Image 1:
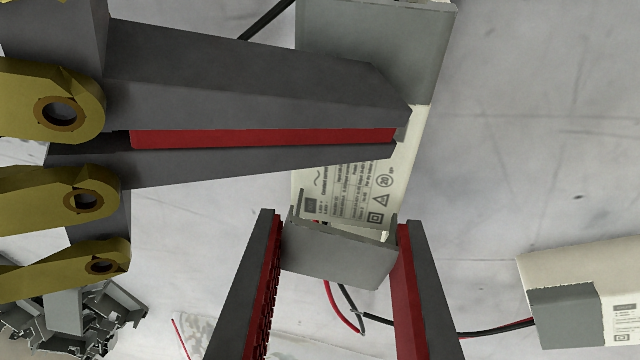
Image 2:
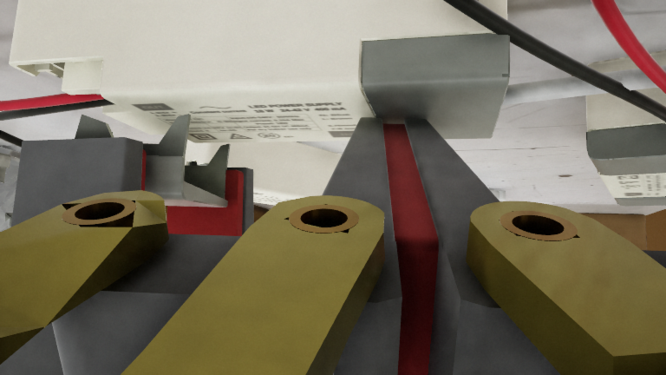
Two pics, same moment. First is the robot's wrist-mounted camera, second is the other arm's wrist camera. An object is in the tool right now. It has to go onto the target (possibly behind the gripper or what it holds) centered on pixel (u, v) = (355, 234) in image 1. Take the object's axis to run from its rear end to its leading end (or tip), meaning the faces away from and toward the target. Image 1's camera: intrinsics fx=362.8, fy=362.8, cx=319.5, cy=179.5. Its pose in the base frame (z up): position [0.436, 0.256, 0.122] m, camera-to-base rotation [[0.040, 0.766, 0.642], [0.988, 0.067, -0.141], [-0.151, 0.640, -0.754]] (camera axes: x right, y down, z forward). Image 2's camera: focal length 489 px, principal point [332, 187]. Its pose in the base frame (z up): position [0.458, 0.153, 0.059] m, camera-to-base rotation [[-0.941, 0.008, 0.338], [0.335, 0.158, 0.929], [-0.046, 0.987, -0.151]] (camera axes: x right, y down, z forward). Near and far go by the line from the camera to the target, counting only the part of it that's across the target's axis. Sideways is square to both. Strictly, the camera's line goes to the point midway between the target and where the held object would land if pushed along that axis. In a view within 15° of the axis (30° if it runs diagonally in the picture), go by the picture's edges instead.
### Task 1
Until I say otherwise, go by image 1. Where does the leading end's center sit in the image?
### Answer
[339, 220]
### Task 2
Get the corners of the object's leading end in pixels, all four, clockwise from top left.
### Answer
[300, 187], [397, 213], [374, 249], [286, 227]
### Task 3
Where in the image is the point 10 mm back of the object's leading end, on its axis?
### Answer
[338, 241]
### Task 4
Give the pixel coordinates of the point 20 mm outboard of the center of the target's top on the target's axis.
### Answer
[351, 277]
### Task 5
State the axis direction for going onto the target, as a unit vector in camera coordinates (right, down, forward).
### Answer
[0.15, -0.64, 0.75]
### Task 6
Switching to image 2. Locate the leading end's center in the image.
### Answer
[166, 130]
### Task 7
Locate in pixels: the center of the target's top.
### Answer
[148, 124]
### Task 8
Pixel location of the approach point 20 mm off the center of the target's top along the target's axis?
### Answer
[140, 202]
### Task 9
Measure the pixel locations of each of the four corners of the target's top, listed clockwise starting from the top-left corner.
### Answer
[99, 113], [147, 111], [191, 134], [149, 135]
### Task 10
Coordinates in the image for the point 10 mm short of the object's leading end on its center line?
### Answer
[164, 172]
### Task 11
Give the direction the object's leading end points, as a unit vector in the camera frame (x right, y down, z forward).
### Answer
[0.03, -1.00, 0.08]
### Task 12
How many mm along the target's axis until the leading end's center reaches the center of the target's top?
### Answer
4 mm
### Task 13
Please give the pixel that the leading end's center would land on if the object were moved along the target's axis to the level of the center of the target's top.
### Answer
[168, 115]
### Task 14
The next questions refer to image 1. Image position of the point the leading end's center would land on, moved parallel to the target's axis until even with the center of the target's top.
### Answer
[340, 213]
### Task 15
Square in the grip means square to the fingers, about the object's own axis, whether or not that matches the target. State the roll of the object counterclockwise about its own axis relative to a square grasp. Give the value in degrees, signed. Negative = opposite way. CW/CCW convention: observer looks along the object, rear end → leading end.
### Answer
-13.4
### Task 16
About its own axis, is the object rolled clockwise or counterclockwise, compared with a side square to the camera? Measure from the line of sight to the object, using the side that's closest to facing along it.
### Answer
Clockwise
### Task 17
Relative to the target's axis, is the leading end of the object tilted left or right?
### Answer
Left
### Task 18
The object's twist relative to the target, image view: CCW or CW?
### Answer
CW
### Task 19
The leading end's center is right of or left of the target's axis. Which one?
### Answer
Left
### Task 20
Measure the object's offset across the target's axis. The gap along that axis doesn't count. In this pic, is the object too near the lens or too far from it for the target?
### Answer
Too near
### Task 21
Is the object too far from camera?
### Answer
No
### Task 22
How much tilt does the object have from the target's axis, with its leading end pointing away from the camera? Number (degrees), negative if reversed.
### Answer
-0.2
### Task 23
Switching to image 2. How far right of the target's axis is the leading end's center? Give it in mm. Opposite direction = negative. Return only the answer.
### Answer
4
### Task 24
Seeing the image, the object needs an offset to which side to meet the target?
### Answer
The left
